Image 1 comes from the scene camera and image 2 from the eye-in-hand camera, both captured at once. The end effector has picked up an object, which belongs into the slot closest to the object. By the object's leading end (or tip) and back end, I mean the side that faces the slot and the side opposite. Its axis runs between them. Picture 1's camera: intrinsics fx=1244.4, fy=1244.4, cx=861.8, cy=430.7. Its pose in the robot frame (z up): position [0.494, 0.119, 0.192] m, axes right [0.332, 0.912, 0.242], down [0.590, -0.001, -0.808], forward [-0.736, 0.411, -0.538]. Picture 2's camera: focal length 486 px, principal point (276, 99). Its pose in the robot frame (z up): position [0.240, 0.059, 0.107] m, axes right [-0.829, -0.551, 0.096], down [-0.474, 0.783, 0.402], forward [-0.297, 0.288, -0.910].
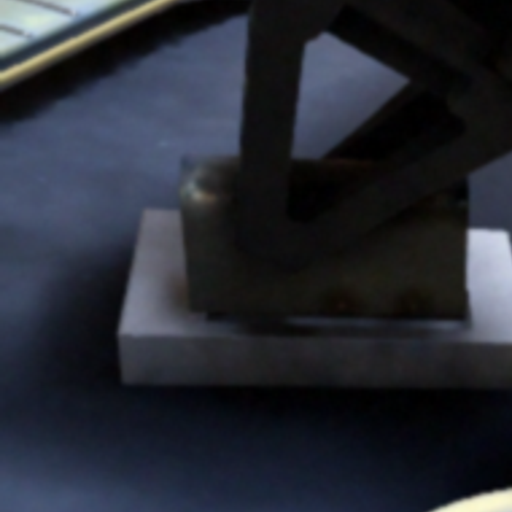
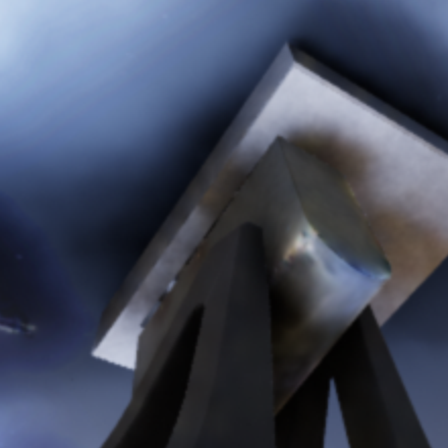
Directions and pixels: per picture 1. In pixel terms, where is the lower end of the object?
(333, 296)
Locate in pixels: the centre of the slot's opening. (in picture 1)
(340, 304)
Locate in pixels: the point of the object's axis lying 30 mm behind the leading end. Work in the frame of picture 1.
(330, 185)
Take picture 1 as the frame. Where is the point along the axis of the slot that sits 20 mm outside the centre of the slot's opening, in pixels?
(342, 234)
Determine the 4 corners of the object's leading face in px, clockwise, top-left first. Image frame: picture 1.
(195, 276), (459, 280), (467, 315), (191, 313)
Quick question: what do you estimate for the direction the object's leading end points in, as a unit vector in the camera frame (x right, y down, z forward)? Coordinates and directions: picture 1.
[-0.19, 0.84, 0.50]
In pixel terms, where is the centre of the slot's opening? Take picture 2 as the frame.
(240, 256)
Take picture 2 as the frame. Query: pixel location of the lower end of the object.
(238, 257)
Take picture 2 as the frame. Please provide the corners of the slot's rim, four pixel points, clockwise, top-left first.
(277, 134), (353, 175), (209, 354), (137, 328)
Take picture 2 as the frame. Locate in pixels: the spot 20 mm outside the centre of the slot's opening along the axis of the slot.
(242, 323)
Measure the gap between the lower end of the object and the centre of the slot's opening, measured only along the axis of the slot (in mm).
3.2 mm
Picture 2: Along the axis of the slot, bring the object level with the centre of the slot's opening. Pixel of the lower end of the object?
(238, 248)
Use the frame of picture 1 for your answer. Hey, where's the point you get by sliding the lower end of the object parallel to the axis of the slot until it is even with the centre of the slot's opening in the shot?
(333, 307)
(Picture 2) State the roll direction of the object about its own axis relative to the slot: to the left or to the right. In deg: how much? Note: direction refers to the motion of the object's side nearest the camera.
0 degrees
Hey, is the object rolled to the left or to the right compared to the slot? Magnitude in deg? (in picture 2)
0 degrees
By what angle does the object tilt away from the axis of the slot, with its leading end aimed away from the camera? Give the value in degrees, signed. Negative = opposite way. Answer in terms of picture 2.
0
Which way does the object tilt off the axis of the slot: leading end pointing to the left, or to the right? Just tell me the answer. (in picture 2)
left
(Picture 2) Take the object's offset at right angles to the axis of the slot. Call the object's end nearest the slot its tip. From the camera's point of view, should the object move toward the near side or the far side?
Toward the far side.
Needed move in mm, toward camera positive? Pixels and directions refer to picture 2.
-2.4 mm
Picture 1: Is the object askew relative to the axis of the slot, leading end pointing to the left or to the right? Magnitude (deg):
right, 2 degrees
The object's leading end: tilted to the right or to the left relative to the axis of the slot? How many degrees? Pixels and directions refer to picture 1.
right, 2 degrees
